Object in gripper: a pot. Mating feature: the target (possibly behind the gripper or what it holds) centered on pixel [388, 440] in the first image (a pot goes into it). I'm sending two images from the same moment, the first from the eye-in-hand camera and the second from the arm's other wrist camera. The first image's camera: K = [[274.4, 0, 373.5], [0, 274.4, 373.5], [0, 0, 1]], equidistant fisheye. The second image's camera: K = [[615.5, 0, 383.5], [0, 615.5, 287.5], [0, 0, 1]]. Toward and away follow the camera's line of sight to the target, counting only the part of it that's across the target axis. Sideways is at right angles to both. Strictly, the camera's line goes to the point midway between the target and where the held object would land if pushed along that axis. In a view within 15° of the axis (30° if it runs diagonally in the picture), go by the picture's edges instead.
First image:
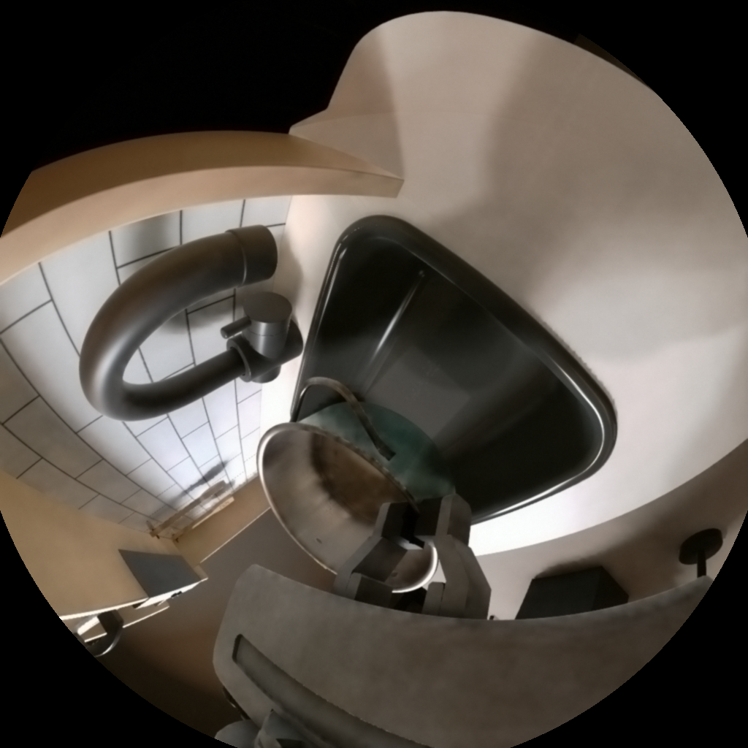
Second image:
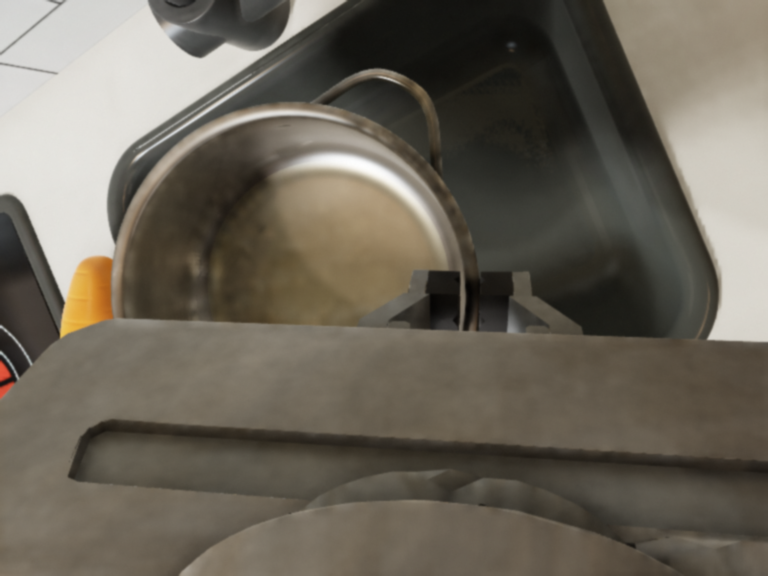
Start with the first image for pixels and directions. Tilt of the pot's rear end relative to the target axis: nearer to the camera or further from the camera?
Nearer
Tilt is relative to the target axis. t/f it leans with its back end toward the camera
true
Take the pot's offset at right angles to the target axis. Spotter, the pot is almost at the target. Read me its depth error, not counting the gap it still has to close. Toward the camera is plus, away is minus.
-9.8 mm
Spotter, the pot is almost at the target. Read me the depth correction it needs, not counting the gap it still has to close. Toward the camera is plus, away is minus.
+9.8 mm
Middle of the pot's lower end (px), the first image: (378, 473)
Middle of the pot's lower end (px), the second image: (326, 286)
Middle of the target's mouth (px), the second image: (354, 245)
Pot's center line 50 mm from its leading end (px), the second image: (288, 296)
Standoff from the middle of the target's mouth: 18.5 mm
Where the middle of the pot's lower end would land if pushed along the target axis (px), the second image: (346, 278)
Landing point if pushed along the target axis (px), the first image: (394, 456)
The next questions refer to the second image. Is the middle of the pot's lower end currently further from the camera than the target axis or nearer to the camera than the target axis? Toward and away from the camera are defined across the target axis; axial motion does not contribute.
Further
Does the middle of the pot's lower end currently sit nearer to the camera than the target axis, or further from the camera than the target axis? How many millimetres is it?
Further, 8.3 mm
